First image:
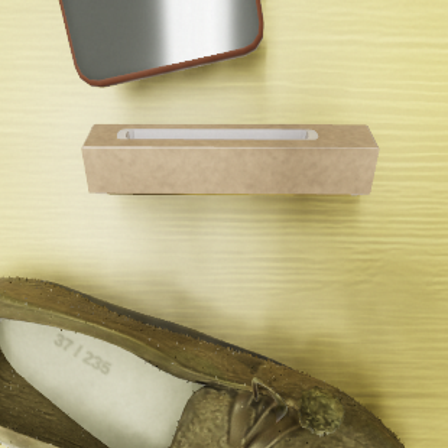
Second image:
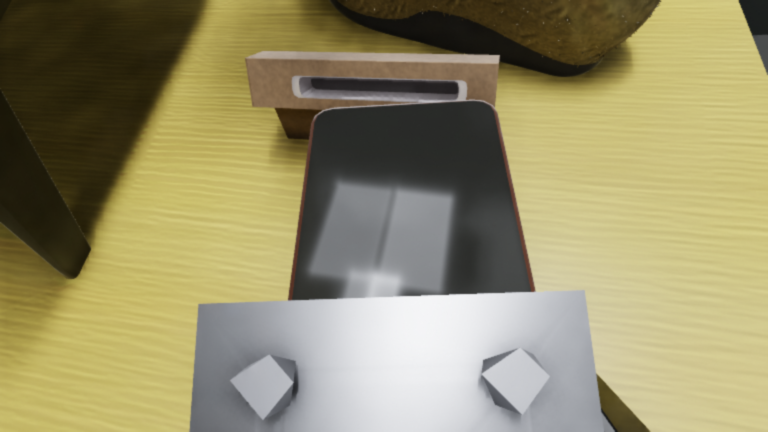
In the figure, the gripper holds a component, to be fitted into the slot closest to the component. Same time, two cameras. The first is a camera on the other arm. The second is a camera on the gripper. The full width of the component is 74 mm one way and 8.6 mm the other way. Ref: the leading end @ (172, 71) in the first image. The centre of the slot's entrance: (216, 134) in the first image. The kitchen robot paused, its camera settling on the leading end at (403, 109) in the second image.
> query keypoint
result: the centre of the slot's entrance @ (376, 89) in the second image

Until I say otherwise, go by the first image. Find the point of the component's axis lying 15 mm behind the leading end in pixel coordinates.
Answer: (164, 29)
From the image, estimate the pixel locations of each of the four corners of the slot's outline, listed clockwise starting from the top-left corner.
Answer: (127, 129), (307, 129), (309, 139), (124, 138)
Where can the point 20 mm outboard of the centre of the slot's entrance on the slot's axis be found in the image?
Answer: (217, 83)
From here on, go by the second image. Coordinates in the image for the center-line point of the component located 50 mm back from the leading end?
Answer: (406, 206)
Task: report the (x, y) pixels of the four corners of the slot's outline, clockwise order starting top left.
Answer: (298, 76), (459, 81), (458, 102), (300, 96)
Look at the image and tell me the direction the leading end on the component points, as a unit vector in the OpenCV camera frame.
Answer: [0.00, -0.80, 0.59]
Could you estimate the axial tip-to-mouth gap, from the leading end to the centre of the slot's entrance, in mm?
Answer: 23.8 mm
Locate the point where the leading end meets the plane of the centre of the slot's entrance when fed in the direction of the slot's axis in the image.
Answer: (413, 95)
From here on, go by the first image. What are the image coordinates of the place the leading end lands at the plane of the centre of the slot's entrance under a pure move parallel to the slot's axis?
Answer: (175, 132)
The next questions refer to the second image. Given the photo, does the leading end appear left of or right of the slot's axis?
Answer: Right
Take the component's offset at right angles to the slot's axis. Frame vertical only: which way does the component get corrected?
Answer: Toward the top
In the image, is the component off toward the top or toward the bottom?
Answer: Bottom
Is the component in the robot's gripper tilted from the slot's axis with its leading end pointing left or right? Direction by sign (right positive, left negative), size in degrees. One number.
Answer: -12
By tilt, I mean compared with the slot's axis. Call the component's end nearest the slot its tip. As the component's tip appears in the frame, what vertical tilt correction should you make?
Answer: Tip tilted down
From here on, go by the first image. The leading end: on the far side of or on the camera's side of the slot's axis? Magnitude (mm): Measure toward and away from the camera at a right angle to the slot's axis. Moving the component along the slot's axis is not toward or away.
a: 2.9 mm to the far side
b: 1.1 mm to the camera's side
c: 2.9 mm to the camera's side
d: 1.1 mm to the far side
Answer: a
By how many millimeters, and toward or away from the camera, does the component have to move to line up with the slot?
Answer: 2.9 mm toward the camera.
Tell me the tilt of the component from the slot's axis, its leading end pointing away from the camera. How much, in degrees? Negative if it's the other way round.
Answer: -26
